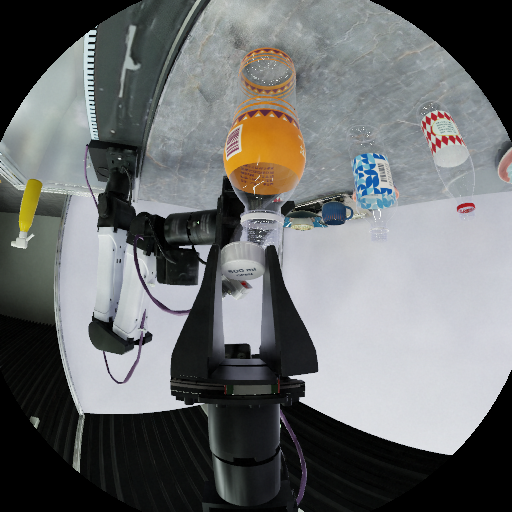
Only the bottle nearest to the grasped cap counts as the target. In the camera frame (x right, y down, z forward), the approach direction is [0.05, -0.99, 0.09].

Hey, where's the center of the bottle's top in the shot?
x=261, y=244

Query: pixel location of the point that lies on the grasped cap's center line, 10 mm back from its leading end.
x=242, y=266

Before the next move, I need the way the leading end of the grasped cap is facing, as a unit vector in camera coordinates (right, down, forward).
[-0.02, -0.86, 0.52]

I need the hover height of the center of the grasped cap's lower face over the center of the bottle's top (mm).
7.0 mm

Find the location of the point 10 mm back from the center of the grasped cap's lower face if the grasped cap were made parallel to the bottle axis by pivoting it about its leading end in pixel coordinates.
x=242, y=268

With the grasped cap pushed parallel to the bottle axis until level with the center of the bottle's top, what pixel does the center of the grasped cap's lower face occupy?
x=243, y=243

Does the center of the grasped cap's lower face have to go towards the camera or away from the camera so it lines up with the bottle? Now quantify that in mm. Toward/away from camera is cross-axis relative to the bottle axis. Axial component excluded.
Unclear from this view: probably between 6.0 mm towards and 12.0 mm away. A closer look or another angle would help.

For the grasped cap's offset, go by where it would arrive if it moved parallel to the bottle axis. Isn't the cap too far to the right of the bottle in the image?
No

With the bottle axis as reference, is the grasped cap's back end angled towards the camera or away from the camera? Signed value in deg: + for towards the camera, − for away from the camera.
26
